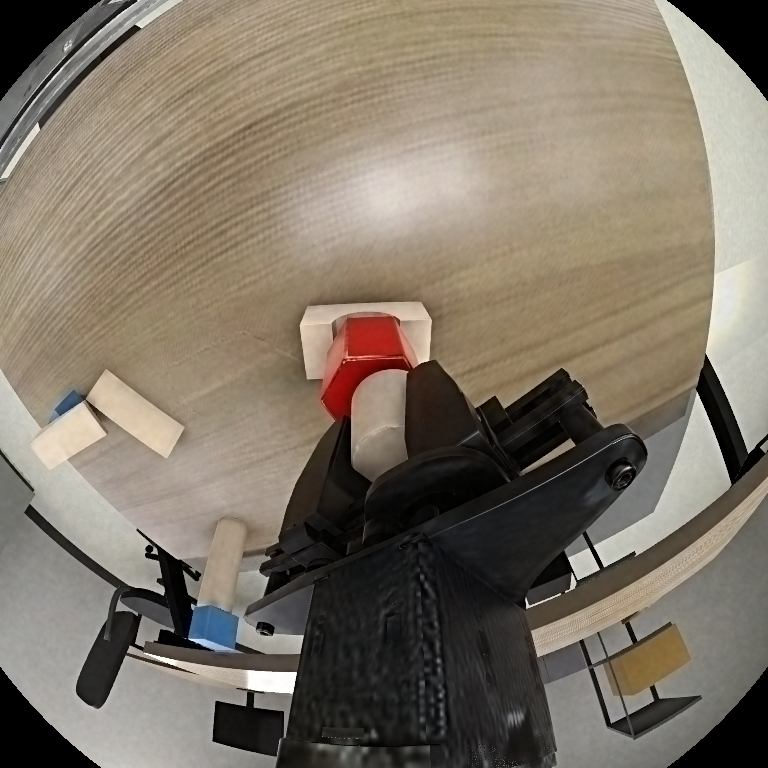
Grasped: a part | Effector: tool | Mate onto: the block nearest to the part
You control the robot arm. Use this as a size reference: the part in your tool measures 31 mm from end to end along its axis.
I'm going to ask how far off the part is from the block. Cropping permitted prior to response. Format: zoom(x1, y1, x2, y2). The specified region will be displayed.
zoom(260, 280, 540, 560)
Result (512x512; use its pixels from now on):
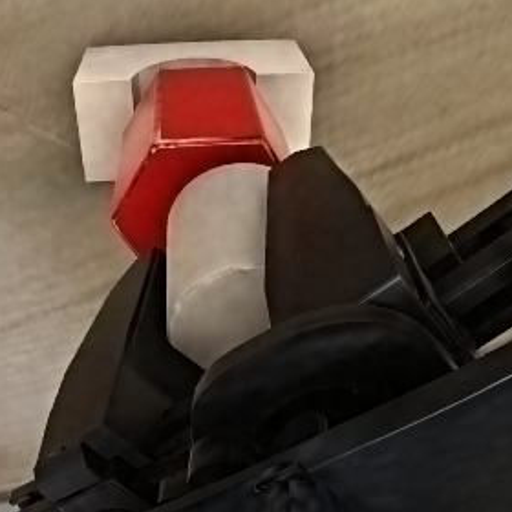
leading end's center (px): x=240, y=224
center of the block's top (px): x=210, y=222
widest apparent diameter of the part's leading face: 144 px
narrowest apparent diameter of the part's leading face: 118 px
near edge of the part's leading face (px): x=232, y=161
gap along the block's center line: 3 mm
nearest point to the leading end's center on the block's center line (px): x=211, y=230
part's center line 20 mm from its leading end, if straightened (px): x=251, y=290
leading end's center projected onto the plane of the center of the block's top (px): x=238, y=216
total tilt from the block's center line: 0.4 degrees
